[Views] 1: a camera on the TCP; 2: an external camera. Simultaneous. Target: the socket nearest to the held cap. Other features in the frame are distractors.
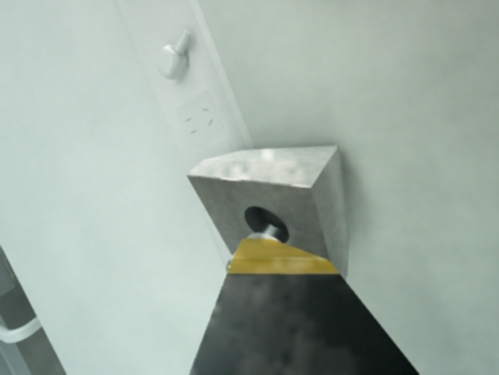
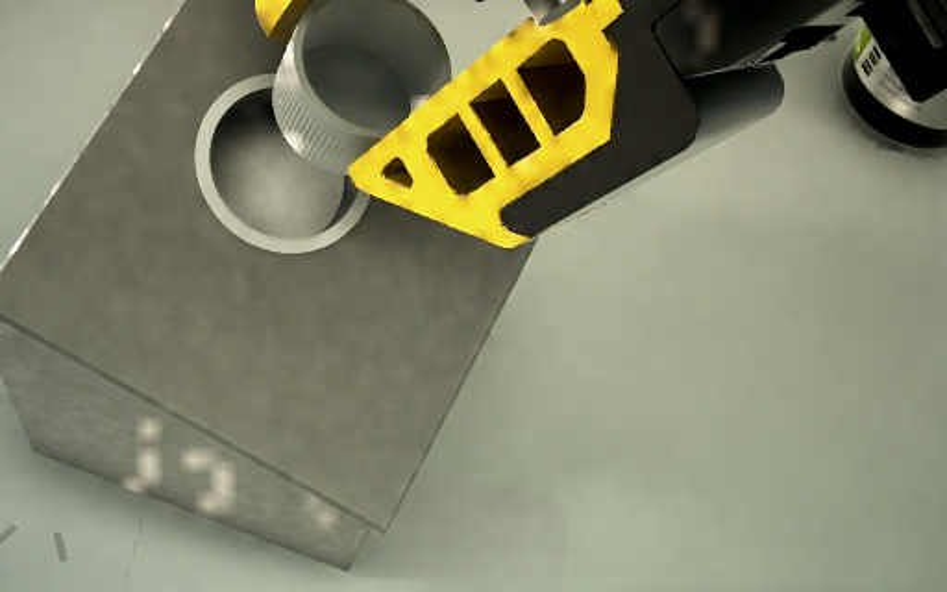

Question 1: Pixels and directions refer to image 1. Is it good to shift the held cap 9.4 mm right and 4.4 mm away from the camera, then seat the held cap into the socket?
Not yet. That move goes the wrong way. Tilt the held cap's tail end 8° away from the camera, pivoting on its leading end. Shift the held cap 9.4 mm left and 4.4 mm away from the camera. Then slide it straight in.
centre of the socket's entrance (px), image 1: (265, 225)
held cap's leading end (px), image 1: (269, 252)
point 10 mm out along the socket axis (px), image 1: (256, 238)
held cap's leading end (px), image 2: (345, 108)
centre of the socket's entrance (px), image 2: (287, 162)
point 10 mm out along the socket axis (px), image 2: (301, 151)
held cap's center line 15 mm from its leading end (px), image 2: (366, 73)
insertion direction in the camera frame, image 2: [-0.41, 0.10, 0.91]
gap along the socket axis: 14.2 mm
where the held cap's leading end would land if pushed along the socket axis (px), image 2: (323, 126)
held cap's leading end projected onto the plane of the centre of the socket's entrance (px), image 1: (281, 232)
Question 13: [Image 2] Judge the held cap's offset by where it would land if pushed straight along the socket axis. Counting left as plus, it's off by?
-6.9 mm
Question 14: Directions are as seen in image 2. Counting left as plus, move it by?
6.9 mm
